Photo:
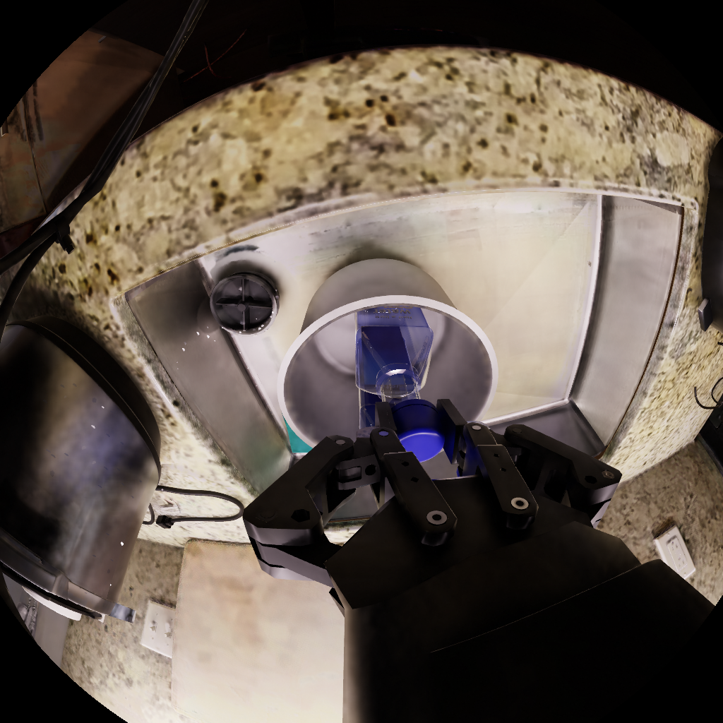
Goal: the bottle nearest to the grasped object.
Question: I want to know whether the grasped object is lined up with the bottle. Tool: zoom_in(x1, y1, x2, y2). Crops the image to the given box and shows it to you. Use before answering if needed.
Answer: zoom_in(290, 360, 430, 500)
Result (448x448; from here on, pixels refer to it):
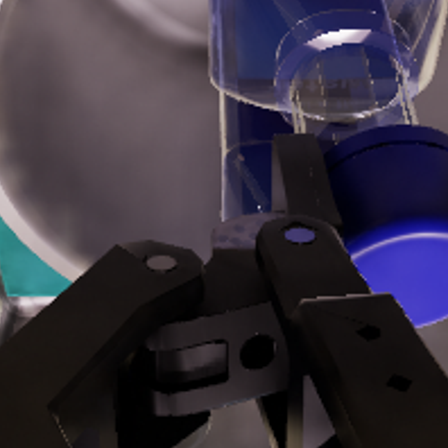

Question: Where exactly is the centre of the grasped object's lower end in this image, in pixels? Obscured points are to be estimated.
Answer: (389,188)

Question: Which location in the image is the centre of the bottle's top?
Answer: (360,155)

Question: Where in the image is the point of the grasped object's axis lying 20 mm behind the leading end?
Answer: (407,272)

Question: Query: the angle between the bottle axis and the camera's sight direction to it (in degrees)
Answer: 45°

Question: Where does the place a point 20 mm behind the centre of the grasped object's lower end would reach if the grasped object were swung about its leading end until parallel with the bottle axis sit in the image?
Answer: (407,273)

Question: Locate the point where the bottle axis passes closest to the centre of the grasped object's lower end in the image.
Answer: (371,218)

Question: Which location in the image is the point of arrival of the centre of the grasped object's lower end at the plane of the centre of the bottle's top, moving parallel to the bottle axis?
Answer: (376,125)

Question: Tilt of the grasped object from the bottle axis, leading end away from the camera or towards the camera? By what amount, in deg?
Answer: away, 1°

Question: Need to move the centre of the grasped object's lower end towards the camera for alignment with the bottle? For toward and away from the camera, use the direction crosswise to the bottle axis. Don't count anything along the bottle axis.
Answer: no

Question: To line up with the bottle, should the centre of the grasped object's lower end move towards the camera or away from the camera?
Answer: away
